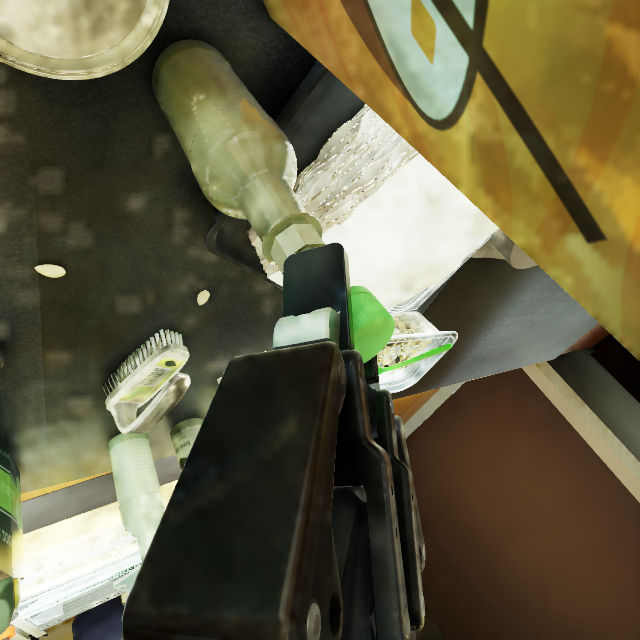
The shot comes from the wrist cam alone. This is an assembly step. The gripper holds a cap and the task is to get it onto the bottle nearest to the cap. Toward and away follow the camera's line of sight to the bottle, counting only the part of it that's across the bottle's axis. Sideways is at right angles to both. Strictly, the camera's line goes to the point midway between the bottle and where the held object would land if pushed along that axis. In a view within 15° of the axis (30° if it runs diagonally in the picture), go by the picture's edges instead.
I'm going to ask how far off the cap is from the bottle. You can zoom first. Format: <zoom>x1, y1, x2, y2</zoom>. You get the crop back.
<zoom>220, 170, 420, 370</zoom>
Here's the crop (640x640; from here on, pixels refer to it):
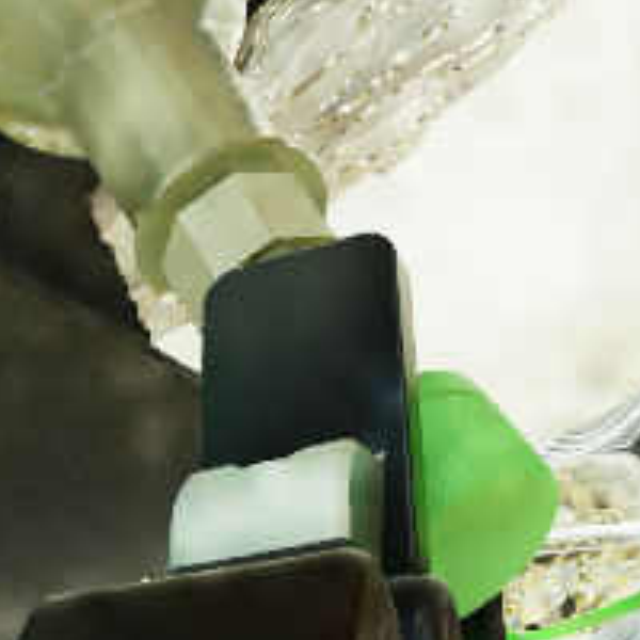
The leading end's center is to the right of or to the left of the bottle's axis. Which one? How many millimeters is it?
right, 0.3 mm
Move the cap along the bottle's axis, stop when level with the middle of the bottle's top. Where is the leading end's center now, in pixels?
[285, 304]
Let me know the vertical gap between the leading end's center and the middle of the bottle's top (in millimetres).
25.8 mm
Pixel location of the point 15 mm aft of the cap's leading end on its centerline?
[460, 557]
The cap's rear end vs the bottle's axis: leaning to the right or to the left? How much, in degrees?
right, 5°
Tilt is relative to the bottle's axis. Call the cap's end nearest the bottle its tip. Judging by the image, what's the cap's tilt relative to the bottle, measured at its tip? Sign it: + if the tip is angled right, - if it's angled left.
-5°
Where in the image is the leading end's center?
[384, 459]
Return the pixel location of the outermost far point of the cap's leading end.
[414, 507]
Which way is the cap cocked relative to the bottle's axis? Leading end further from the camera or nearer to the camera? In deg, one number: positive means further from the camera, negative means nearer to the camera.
0
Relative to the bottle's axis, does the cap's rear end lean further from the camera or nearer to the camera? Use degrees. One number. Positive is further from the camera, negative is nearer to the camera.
0
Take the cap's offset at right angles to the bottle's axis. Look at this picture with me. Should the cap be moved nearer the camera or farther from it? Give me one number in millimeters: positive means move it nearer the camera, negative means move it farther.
+0.9 mm
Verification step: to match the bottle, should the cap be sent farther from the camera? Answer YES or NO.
NO
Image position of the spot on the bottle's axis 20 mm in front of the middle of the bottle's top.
[355, 420]
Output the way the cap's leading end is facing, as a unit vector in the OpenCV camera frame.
[-0.50, -0.69, 0.53]
